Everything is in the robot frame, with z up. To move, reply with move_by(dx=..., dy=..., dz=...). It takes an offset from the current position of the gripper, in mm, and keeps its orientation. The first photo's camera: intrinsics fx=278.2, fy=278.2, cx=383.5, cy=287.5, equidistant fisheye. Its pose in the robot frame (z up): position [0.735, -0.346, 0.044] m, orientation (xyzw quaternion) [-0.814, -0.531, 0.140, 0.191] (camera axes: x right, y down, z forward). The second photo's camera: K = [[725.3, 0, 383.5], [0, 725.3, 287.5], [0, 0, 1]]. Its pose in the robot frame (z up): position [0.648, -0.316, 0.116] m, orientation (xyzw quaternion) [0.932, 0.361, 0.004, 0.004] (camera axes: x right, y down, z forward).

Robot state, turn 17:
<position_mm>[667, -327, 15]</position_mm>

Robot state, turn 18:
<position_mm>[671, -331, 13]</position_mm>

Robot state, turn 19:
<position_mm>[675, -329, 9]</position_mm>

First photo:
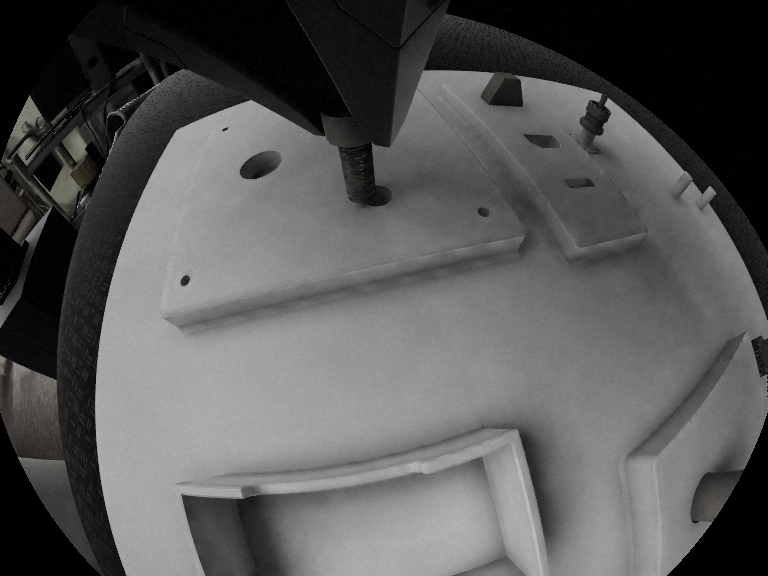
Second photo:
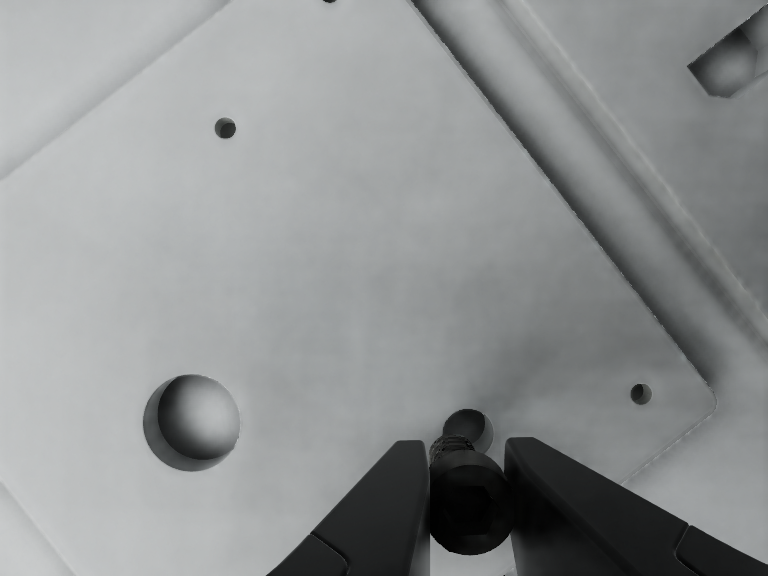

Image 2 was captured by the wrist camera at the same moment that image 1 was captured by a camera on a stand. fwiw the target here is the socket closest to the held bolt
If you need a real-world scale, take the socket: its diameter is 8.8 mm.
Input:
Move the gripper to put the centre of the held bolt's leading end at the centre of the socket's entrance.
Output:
move_by(dx=0, dy=5, dz=-3)

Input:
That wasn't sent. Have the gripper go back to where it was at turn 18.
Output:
move_by(dx=-4, dy=-2, dz=4)
